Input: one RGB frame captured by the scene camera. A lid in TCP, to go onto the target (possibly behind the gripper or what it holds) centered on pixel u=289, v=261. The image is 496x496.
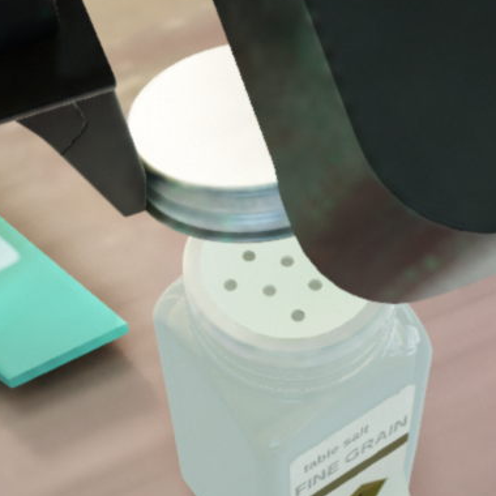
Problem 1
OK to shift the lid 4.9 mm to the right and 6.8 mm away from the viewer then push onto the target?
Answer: Not yet. That move goes the wrong way. Tilt the lid's tail end 3.9° to the right and 14.3° toward the viewer, pivoting on its lower end. Shift the lid 4.9 mm to the right and 6.8 mm toward the viewer. Then slide it straight on.
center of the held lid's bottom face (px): (258, 159)
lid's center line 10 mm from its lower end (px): (252, 111)
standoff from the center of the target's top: 21.6 mm
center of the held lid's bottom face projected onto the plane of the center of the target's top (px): (261, 231)
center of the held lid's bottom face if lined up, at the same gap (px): (288, 189)
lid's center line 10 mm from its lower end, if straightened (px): (256, 121)
